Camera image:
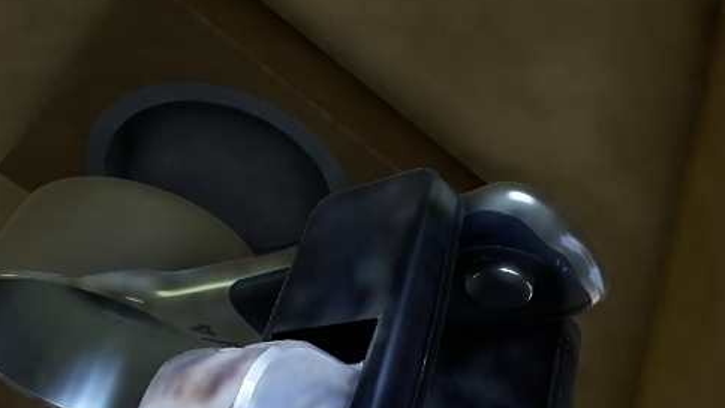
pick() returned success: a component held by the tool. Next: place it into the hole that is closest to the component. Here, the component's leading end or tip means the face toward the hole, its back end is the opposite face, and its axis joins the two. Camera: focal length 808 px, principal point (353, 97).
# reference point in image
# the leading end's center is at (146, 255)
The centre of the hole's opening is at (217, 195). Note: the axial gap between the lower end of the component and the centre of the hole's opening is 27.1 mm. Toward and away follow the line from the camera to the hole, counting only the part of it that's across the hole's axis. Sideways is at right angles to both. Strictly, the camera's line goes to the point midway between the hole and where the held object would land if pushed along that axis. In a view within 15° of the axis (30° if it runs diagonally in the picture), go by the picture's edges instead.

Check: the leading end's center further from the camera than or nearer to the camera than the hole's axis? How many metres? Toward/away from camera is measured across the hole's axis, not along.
Nearer, 0.0037 m
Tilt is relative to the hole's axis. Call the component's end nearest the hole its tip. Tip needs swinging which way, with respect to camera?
Away from the camera.
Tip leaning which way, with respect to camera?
Toward the camera.
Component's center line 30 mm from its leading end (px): (85, 389)
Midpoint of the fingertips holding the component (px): (453, 258)
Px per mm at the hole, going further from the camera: 2.8
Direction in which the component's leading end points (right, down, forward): [0.20, -0.69, 0.70]
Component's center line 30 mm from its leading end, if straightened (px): (83, 378)
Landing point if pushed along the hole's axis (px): (189, 171)
